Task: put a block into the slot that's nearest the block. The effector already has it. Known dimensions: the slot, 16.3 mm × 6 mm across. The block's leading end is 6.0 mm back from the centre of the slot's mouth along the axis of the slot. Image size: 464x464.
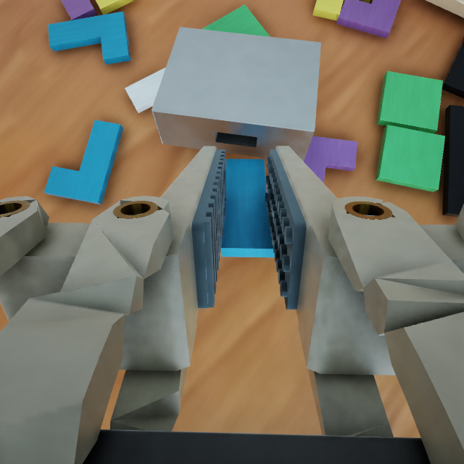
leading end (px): [245, 163]
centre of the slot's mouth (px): [235, 139]
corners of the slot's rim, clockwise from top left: [214, 131], [257, 137], [256, 147], [215, 142]
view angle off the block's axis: 35.7°
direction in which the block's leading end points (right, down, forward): [0.02, -0.74, 0.67]
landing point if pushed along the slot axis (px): [247, 151]
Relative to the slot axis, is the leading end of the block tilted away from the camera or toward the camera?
away
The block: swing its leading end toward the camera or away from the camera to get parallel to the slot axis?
toward
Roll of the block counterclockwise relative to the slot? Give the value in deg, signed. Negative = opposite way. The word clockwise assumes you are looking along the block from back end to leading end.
2.2
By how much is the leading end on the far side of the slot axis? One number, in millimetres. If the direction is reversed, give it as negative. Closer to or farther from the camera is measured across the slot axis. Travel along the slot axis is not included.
5.6
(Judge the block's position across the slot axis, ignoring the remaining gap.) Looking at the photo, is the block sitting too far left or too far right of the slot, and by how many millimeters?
Too far right, 5.3 mm
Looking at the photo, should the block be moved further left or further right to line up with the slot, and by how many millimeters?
Further left, 5.3 mm
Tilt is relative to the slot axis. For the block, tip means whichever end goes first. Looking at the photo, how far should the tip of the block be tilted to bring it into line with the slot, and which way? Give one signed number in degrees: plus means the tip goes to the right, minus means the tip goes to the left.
5.6°
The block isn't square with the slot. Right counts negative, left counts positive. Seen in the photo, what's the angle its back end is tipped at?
-5.6°
